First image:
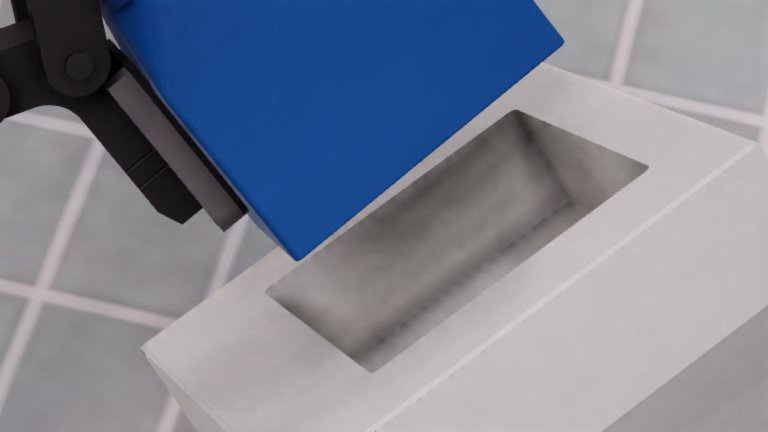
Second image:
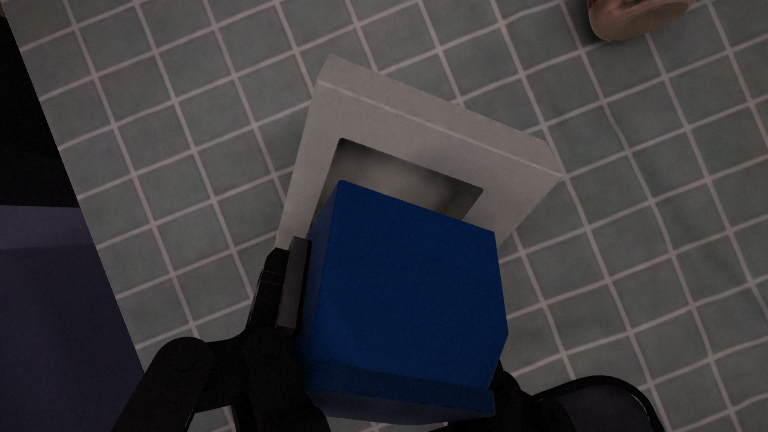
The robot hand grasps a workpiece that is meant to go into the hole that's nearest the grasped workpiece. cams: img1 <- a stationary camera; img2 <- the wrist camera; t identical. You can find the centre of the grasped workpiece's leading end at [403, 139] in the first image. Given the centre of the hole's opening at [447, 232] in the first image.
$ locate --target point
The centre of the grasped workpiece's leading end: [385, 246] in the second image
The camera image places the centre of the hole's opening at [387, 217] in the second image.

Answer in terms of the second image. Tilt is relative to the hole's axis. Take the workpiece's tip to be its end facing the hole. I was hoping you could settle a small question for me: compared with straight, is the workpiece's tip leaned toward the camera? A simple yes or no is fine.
Yes
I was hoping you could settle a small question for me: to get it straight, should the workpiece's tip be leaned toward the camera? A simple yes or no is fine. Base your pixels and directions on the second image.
No
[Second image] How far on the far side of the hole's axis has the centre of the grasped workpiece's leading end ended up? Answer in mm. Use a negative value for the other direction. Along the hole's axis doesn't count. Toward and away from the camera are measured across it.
-4.6
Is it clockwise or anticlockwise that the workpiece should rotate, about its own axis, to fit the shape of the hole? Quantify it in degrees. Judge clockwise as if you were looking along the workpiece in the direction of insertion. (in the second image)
5.2 deg anticlockwise
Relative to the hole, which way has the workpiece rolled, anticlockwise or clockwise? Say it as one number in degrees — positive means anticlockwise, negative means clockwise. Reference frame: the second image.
-5.2
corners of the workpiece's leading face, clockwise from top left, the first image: [257, 227], [496, 31], [567, 41], [297, 263]
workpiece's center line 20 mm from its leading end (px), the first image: [337, 57]
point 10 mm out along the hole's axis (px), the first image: [422, 191]
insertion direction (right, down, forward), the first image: [0.50, 0.79, 0.36]
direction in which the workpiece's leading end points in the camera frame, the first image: [0.62, 0.77, 0.18]
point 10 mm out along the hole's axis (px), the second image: [385, 232]
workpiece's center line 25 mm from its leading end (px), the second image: [381, 304]
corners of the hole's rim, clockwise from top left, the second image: [340, 136], [485, 189], [420, 275], [304, 241]
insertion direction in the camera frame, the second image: [0.06, -0.67, 0.74]
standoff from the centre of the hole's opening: 22.5 mm
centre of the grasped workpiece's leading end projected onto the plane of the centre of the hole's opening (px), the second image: [388, 210]
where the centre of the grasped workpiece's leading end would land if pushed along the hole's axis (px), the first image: [461, 233]
